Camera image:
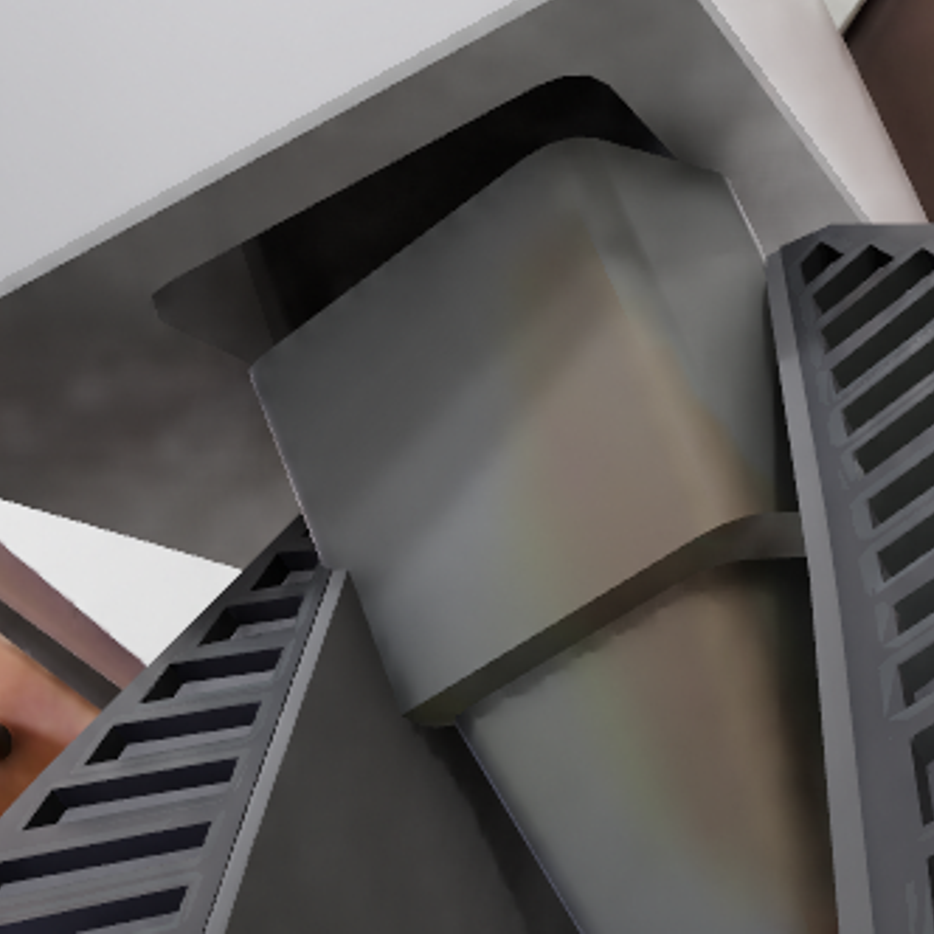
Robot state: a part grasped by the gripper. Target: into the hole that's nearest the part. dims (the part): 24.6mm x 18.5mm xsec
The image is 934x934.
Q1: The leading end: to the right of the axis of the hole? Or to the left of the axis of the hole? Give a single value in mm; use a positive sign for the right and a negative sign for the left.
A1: +2.3
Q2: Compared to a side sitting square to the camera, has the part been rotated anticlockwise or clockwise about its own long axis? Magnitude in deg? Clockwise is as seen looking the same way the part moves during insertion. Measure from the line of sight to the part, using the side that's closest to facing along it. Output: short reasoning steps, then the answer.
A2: Across its leading end, its midline runs from [338, 388] to [660, 155]
Square to the camera, that would run from [286, 368] to [695, 188]
So it's rolled about 30° anticlockwise
So: anticlockwise, 30°
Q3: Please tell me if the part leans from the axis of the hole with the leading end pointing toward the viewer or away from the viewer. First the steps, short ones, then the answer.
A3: Leading end at [491, 277]
30 mm back along its center line: [713, 780]
If it were straight, that would be at [686, 788]
The difference has a component of 4.0 px away from the viewer
At about 3.16 px/mm, that's 4.0 / 3.16 = 1.3 mm
Its tail end leans asin(1.3 / 30) = 2° that way, so its leading end points toward the viewer
So: toward
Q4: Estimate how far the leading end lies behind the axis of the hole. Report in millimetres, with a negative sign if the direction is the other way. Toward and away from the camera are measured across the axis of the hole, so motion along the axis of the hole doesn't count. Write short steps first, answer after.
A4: Leading end at [491, 277], hole at [435, 246]
Gap along the axis ≈ 0.8 mm
Pushed straight in, it lands at [486, 265]
Its miss has a component of 35.9 px away from the viewer
Scale that way ≈ 7.88 px/mm
Offset = 35.9 / 7.88 = 4.6 mm
So: +4.6
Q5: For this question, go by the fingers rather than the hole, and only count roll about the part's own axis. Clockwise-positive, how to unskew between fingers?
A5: +15°
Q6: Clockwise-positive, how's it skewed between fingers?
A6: -15°
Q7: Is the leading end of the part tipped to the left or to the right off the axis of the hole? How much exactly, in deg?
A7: left, 3°
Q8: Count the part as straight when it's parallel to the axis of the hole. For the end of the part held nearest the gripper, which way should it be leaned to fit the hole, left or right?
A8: left
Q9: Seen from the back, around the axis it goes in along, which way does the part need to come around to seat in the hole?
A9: Clockwise
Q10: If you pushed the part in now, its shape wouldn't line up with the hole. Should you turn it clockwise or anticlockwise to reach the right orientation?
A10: Turn it clockwise.
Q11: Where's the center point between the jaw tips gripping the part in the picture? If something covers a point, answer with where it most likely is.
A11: [686, 553]
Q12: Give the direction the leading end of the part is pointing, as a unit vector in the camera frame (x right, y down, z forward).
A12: [-0.40, -0.87, 0.28]
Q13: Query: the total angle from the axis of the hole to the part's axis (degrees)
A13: 4°
